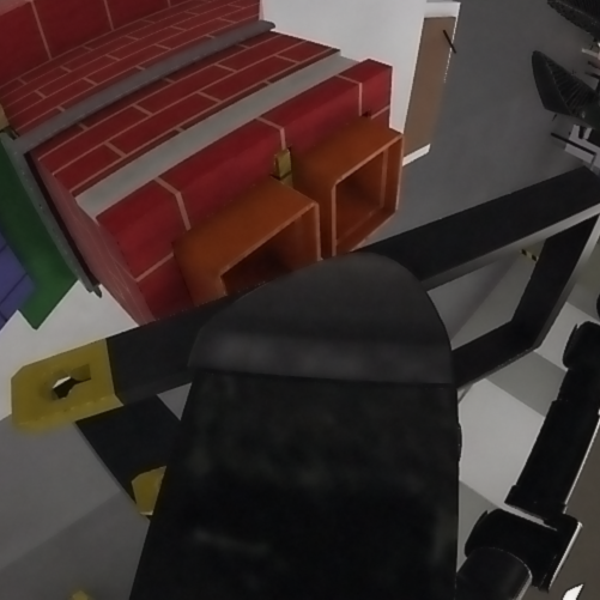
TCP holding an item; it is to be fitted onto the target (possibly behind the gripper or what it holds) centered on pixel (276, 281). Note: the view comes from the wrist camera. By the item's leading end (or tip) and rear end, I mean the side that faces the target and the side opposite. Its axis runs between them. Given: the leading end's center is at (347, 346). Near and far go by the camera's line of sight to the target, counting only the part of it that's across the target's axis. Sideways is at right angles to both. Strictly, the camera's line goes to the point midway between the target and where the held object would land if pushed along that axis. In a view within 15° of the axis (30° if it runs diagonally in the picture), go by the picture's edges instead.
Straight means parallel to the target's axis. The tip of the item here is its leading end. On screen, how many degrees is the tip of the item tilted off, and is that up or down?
21.1°, up
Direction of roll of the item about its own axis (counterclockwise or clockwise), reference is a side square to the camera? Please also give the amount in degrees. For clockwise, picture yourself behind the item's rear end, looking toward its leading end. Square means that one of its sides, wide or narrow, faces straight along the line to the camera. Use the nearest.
Clockwise, 15.5°
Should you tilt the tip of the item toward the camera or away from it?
toward
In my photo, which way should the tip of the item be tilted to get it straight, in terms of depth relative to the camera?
Toward the camera
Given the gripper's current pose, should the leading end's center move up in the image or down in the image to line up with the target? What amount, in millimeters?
Up, 3.4 mm
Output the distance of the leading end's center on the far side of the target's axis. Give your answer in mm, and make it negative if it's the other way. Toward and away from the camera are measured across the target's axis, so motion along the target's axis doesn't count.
-4.2
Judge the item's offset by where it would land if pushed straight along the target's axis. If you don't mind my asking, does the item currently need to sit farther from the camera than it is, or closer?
farther
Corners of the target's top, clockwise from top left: (211, 277), (319, 195), (322, 283), (237, 358)
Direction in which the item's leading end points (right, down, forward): [-0.37, -0.65, 0.66]
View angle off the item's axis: 61.8°
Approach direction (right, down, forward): [-0.72, -0.48, 0.50]
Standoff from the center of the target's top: 32.9 mm
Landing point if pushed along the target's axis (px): (264, 285)
